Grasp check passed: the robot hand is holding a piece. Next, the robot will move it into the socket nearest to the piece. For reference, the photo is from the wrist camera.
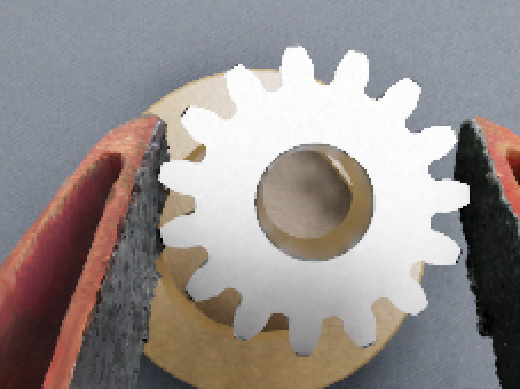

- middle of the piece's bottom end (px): (307, 194)
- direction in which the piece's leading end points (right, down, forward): [-0.03, 0.20, 0.98]
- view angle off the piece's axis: 3°

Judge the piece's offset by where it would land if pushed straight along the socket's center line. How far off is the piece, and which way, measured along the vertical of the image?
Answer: 9.3 mm toward the top
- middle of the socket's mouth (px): (255, 236)
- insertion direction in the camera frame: [0.02, 0.25, 0.97]

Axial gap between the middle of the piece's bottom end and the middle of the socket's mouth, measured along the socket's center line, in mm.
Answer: Can't tell exactly from nearly end-on: probably 24 to 40 mm. A look from the side would help.
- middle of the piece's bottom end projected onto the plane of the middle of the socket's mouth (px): (308, 195)

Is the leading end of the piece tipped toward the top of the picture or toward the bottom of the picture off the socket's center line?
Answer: up
